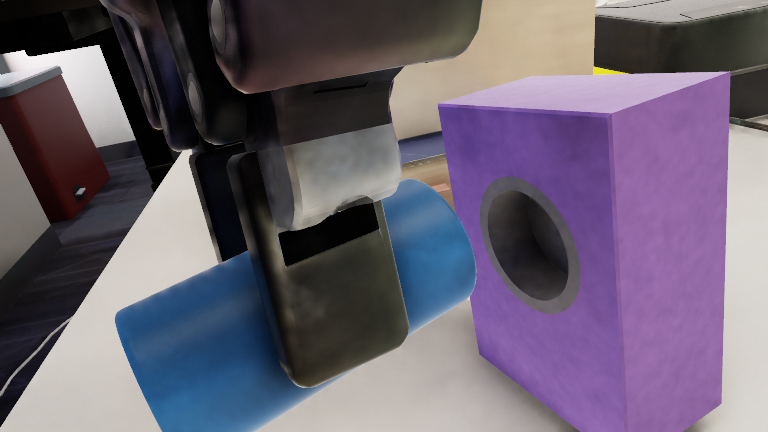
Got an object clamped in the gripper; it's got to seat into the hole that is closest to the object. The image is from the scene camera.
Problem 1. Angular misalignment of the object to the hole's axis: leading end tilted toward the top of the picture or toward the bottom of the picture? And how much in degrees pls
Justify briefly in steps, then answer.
Leading end at (432, 239)
50 mm back along its center line: (210, 358)
If it were straight, that would be at (199, 333)
The difference has a component of 27.8 px toward the bottom of the picture
At about 5.66 px/mm, that's 27.8 / 5.66 = 4.9 mm
Its back end leans asin(4.9 / 50) = 6° that way, so its leading end points toward the top of the picture
Answer: Up, 6°
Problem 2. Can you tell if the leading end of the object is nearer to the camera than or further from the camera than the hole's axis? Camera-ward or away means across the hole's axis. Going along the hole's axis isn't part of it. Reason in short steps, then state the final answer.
Leading end at (432, 239), hole at (524, 245)
Gap along the axis ≈ 32.8 mm
Pushed straight in, it lands at (547, 193)
Its miss has a component of 43.4 px nearer to the camera
Scale that way ≈ 2.4 px/mm
Offset = 43.4 / 2.4 = 18.1 mm
Answer: Nearer
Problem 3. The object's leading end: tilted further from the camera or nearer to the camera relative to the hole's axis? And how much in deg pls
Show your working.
If it were straight, the object would be seen about 65° from end-on
It's seen about 62° from end-on
Its back end leans 65 - 62 = 3° nearer to the camera, so its leading end points further from the camera
Answer: Further, 3°
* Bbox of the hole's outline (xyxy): [487, 190, 568, 300]
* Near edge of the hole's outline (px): (559, 233)
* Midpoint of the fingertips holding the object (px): (309, 333)
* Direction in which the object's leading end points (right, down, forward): [0.82, -0.40, 0.42]
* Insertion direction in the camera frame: [0.88, -0.32, 0.36]
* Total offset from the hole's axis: 20.6 mm
